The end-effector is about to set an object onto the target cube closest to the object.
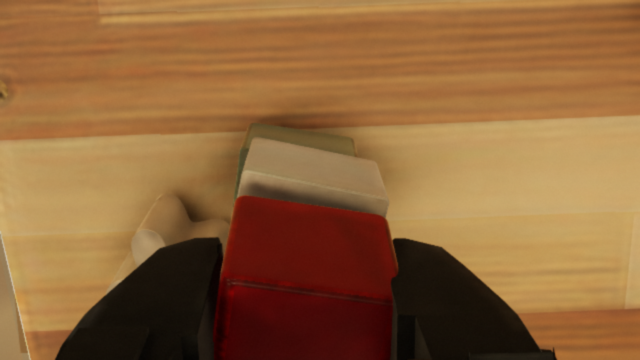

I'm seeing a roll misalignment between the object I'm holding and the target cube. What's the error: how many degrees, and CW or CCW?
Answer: 3° CCW
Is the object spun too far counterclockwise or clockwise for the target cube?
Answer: Counterclockwise
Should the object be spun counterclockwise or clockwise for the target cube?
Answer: Clockwise
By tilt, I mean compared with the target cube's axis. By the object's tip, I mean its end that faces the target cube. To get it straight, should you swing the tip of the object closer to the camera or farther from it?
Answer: farther
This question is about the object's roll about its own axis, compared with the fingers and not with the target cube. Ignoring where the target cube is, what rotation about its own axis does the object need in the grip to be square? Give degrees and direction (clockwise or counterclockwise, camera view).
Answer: 10° counterclockwise
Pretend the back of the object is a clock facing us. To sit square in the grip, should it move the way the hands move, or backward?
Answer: It should move backward, 10°.
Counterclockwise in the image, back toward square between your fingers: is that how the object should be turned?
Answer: Yes
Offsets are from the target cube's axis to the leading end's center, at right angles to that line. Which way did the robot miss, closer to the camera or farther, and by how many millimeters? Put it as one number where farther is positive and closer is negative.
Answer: +1.9 mm
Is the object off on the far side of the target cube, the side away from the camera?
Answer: Yes
